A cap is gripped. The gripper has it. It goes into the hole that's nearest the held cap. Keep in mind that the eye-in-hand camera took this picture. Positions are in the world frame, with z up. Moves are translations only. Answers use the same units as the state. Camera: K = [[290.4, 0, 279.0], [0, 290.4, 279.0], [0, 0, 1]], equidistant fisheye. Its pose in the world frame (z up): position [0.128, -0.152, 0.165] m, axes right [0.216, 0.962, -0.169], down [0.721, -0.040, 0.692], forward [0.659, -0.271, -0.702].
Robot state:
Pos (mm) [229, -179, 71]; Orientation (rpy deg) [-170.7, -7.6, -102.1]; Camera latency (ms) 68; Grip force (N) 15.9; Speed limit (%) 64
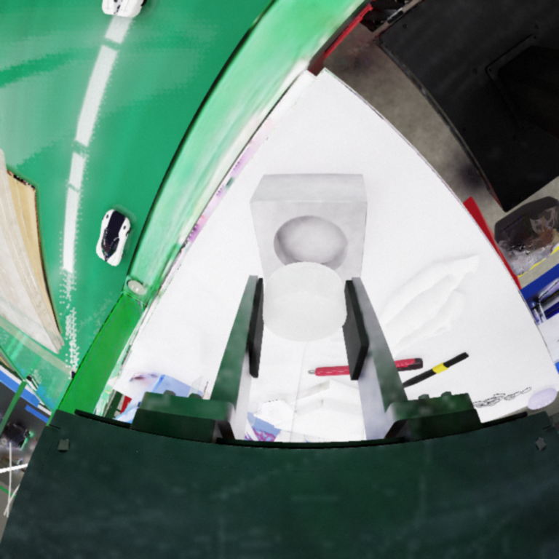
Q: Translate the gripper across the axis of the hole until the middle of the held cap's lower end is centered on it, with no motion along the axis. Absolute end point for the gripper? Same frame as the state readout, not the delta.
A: [227, -178, 71]
